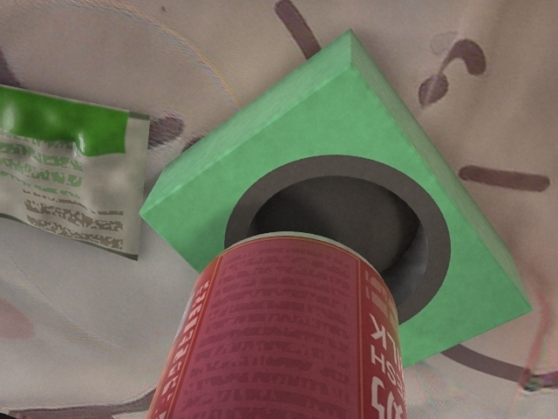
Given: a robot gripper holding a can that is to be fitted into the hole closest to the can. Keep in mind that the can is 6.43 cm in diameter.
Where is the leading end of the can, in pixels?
[292, 314]

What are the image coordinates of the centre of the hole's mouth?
[335, 255]

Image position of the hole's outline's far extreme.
[328, 323]

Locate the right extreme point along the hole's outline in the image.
[427, 263]

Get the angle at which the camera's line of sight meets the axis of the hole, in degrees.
36

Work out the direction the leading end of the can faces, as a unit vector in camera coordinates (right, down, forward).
[0.10, -0.51, 0.85]

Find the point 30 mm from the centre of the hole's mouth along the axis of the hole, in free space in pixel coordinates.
[333, 311]

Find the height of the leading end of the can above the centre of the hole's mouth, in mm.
33.7

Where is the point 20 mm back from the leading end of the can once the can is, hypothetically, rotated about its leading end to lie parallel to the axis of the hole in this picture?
[287, 361]

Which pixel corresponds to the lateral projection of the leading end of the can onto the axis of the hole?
[333, 319]

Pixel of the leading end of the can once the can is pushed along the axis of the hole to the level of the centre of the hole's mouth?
[300, 251]

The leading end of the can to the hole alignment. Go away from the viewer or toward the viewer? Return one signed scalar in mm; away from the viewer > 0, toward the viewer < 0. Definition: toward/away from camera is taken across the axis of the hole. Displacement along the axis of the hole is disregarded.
+0.6

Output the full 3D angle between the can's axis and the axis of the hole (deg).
1
